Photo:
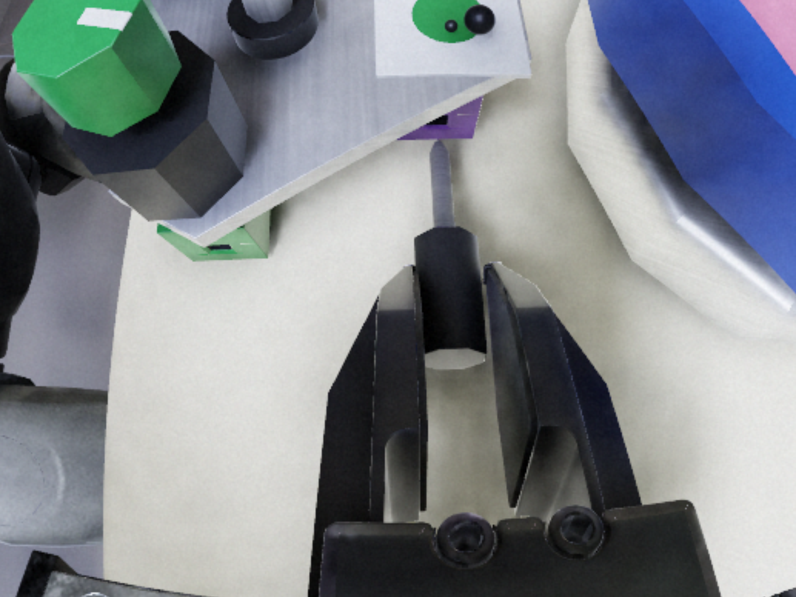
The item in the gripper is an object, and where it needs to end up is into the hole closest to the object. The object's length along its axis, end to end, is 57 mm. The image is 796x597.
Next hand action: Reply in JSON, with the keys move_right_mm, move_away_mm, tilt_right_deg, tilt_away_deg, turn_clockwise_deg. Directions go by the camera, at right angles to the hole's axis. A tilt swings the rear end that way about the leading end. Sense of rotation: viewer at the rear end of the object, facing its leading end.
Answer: {"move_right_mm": -0.1, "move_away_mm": 4.0, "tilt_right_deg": 0, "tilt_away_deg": 12, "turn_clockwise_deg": 0}
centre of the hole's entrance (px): (436, 121)
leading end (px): (438, 142)
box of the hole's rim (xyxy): [424, 115, 448, 127]
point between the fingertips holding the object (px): (447, 287)
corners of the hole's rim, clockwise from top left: (425, 115), (448, 115), (447, 127), (424, 127)
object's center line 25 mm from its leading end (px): (444, 225)
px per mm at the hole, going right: 3.8
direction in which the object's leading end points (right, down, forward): [-0.01, -0.89, 0.45]
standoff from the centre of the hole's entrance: 0.0084 m
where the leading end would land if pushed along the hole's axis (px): (436, 113)
